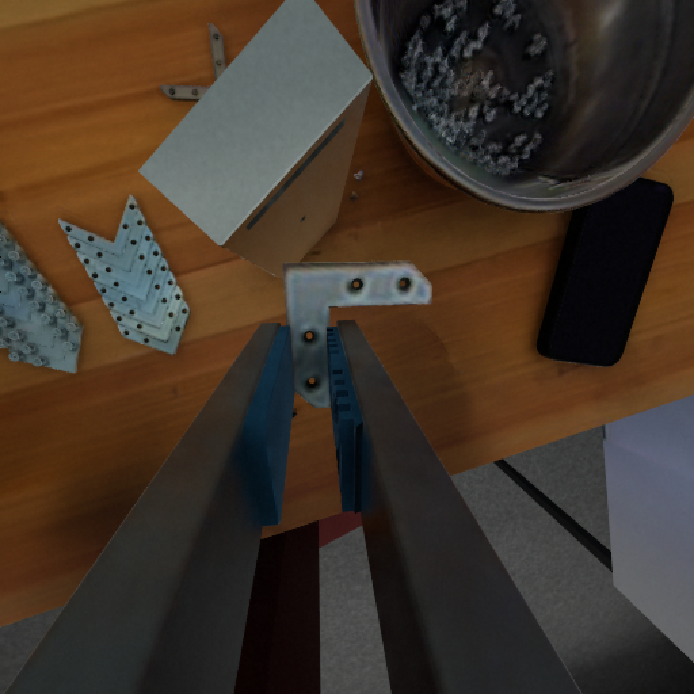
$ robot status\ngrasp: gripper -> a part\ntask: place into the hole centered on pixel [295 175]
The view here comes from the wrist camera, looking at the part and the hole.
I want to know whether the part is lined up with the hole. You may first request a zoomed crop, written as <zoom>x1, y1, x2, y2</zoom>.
<zoom>80, 60, 470, 450</zoom>
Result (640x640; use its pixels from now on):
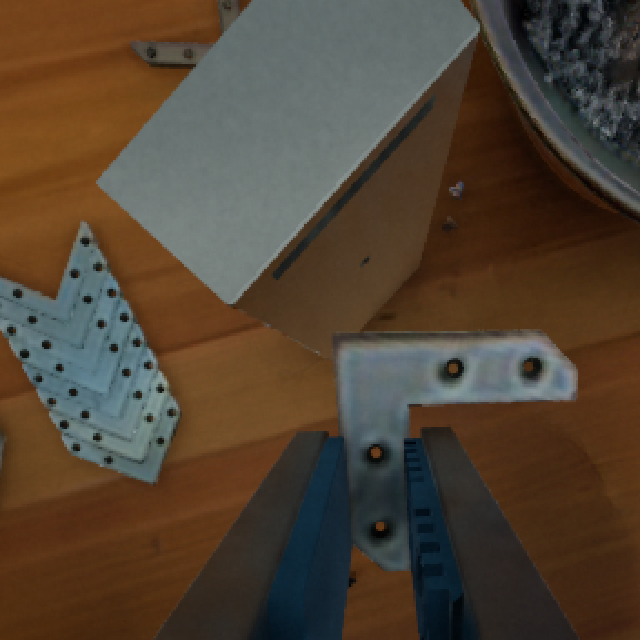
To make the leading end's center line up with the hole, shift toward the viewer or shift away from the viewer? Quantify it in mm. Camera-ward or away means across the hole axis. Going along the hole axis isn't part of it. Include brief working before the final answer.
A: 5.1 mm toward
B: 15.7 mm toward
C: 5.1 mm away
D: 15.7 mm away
Leading end at [331, 333], hole at [353, 190]
Gap along the axis ≈ 13.7 mm
Pushed straight in, it lands at [270, 274]
Its miss has a component of 10.8 px toward the viewer
Scale that way ≈ 2.12 px/mm
Offset = 10.8 / 2.12 = 5.1 mm
Answer: C
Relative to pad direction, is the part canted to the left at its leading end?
Yes
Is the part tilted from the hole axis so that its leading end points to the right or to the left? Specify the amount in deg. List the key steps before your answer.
Leading end at [331, 333]
30 mm back along its center line: [452, 447]
If it were straight, that would be at [451, 448]
The difference has a component of 2.1 px to the right
At about 5.2 px/mm, that's 2.1 / 5.2 = 0.4 mm
Its back end leans asin(0.4 / 30) = 1° that way, so its leading end points to the left
Answer: Left, 1°
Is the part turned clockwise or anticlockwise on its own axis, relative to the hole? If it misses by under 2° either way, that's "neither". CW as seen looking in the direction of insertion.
neither
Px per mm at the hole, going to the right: 6.0
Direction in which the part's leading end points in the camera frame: [-0.72, -0.66, -0.21]
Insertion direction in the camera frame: [-0.71, -0.67, -0.21]
